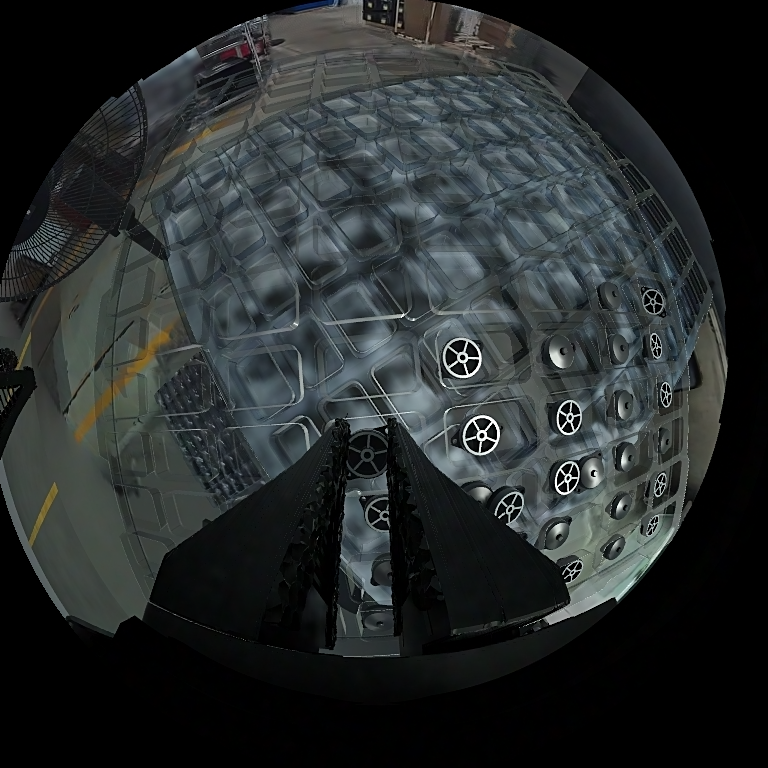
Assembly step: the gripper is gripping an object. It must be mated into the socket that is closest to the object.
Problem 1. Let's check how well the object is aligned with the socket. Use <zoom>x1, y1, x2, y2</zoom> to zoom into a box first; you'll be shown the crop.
<zoom>280, 360, 480, 560</zoom>
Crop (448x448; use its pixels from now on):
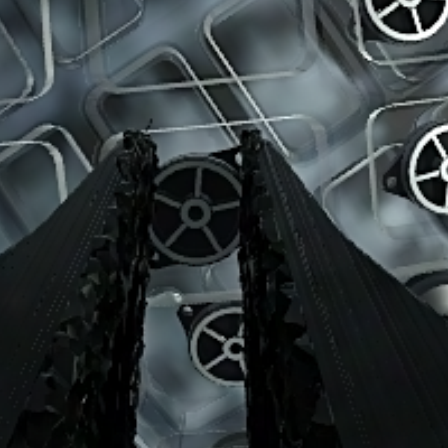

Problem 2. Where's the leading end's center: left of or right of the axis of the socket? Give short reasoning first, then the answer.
Leading end at (197, 206), socket at (217, 196)
Gap along the axis ≈ 2.9 mm
Pushed straight in, it lands at (197, 203)
Its miss has a component of 20.0 px left
Scale that way ≈ 5.61 px/mm
Offset = 20.0 / 5.61 = 3.6 mm
Answer: Left

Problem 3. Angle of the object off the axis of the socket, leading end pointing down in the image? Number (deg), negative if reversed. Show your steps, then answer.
Leading end at (197, 206)
10 mm back along its center line: (194, 217)
If it were straight, that would be at (194, 218)
The difference has a component of 1.7 px up in the image
At about 6.13 px/mm, that's 1.7 / 6.13 = 0.3 mm
Its back end leans asin(0.3 / 10) = 2° that way, so its leading end points down in the image
Answer: 2

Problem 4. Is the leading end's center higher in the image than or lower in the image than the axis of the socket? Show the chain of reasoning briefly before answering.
Leading end at (197, 206), socket at (217, 196)
Gap along the axis ≈ 2.9 mm
Pushed straight in, it lands at (197, 203)
Its miss has a component of 6.5 px down in the image
Scale that way ≈ 5.46 px/mm
Offset = 6.5 / 5.46 = 1.2 mm
Answer: Lower
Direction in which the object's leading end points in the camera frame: [-0.02, 0.08, 1.00]
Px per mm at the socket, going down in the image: 5.5
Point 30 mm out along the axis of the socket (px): (216, 237)
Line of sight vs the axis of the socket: 10 degrees
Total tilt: 2 degrees
